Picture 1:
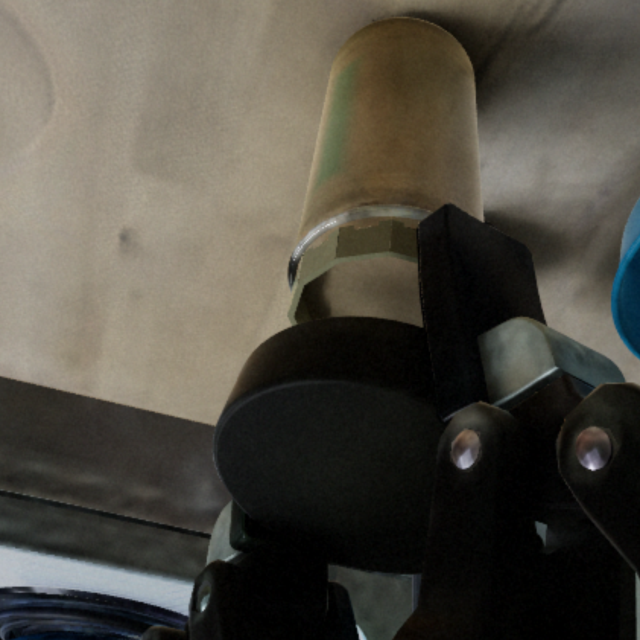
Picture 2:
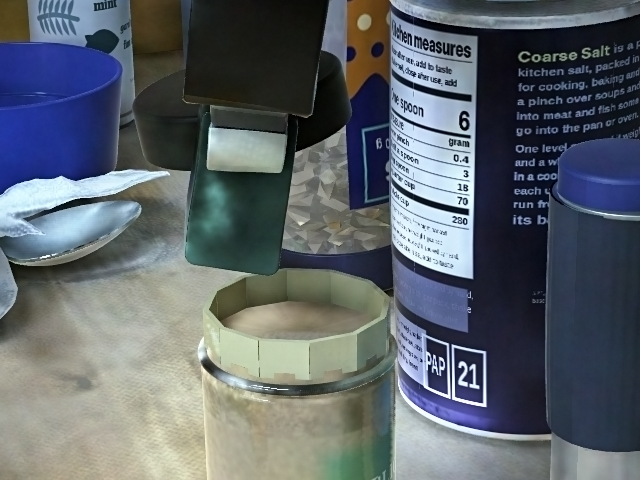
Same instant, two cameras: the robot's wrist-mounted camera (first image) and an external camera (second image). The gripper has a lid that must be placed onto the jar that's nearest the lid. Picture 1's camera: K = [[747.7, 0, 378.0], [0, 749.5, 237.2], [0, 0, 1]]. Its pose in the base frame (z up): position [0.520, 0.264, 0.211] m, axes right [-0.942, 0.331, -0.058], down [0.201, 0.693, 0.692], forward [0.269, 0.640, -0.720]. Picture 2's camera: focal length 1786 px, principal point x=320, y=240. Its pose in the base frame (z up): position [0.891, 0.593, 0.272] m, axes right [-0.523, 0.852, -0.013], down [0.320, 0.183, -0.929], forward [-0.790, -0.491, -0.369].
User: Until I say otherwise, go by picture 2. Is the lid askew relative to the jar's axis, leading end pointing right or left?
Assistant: Right
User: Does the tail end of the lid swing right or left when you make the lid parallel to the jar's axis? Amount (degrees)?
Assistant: Right, 10 degrees
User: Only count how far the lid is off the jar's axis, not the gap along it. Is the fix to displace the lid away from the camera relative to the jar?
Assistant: No
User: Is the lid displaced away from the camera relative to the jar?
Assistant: Yes
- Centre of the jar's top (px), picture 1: x=385, y=321
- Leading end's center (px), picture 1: x=379, y=422
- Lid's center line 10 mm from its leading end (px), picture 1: x=366, y=472
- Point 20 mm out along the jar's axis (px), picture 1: x=380, y=397
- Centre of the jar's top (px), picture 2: x=296, y=303
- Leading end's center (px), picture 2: x=248, y=133
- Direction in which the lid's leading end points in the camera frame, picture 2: [0.19, 0.91, 0.37]
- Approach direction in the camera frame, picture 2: [0.01, 0.93, 0.37]
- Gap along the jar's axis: 37.5 mm
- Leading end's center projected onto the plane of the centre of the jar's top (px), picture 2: x=252, y=280
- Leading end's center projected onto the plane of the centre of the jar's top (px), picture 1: x=389, y=265
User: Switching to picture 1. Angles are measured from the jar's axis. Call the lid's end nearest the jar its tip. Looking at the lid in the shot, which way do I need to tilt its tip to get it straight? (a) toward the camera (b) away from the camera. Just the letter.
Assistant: a
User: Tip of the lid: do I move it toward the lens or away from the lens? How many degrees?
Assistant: Toward the lens, 6°
